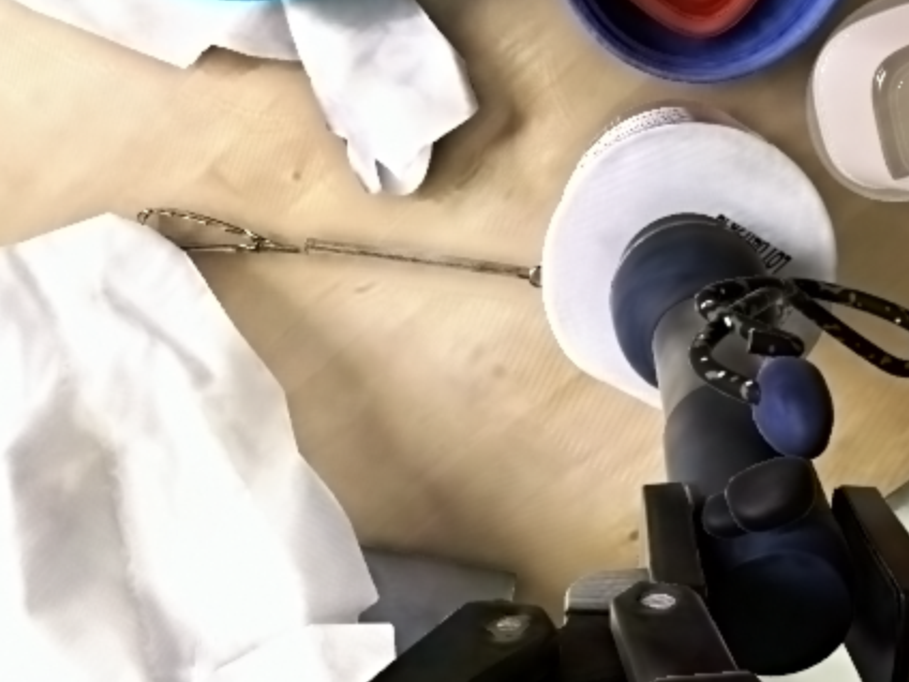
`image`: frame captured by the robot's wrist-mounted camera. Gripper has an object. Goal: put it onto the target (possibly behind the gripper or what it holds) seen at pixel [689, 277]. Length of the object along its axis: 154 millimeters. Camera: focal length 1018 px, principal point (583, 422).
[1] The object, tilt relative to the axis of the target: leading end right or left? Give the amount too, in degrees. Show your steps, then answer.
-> Leading end at (684, 279)
50 mm back along its center line: (703, 347)
If it were straight, that would be at (696, 325)
The difference has a component of 7.3 px right
At about 4.24 px/mm, that's 7.3 / 4.24 = 1.7 mm
Its back end leans asin(1.7 / 50) = 2° that way, so its leading end points left
Final answer: left, 2°
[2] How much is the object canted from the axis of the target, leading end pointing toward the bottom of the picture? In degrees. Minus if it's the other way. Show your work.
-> Leading end at (684, 279)
50 mm back along its center line: (703, 347)
If it were straight, that would be at (696, 325)
The difference has a component of 21.9 px toward the bottom of the picture
At about 4.09 px/mm, that's 21.9 / 4.09 = 5.4 mm
Its back end leans asin(5.4 / 50) = 6° that way, so its leading end points toward the top of the picture
Final answer: -6
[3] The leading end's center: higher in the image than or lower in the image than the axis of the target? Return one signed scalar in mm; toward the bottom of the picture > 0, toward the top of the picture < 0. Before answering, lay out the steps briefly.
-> Leading end at (684, 279), target at (689, 277)
Gap along the axis ≈ 6.0 mm
Pushed straight on, it lands at (683, 275)
Its miss has a component of 1.9 px toward the top of the picture
Scale that way ≈ 3.44 px/mm
Offset = 1.9 / 3.44 = 0.6 mm
Final answer: -0.6
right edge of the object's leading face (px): (753, 279)
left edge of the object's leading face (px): (615, 279)
